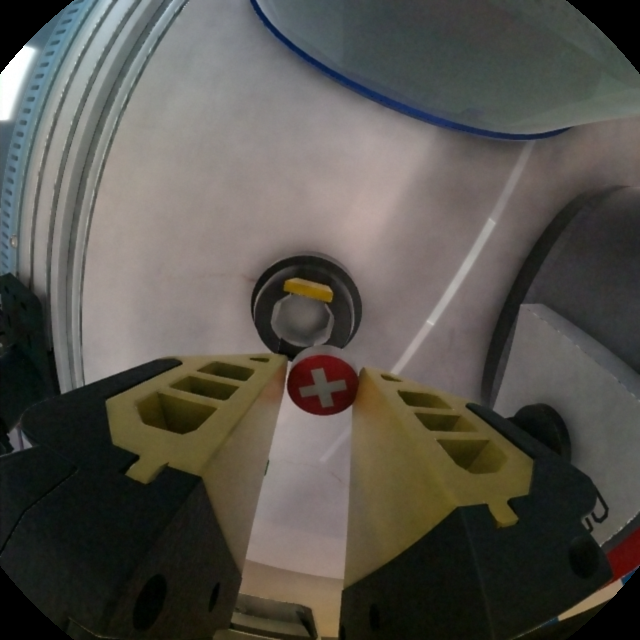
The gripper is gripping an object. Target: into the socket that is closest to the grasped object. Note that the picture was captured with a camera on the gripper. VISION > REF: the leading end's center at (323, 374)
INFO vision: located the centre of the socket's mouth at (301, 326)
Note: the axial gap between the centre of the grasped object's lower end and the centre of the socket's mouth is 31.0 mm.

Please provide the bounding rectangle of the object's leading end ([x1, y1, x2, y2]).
[290, 344, 357, 401]
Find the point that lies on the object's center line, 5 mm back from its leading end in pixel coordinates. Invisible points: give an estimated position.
(323, 383)
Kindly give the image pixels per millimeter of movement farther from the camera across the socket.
2.1
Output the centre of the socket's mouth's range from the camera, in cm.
11.7 cm
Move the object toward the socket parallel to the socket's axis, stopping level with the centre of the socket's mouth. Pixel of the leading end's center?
(327, 332)
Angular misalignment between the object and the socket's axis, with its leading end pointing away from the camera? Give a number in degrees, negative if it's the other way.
3
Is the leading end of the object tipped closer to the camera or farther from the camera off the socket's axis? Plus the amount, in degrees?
Farther, 3°
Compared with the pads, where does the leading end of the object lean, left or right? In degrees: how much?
0°
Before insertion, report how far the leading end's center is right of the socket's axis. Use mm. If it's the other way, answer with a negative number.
11.3
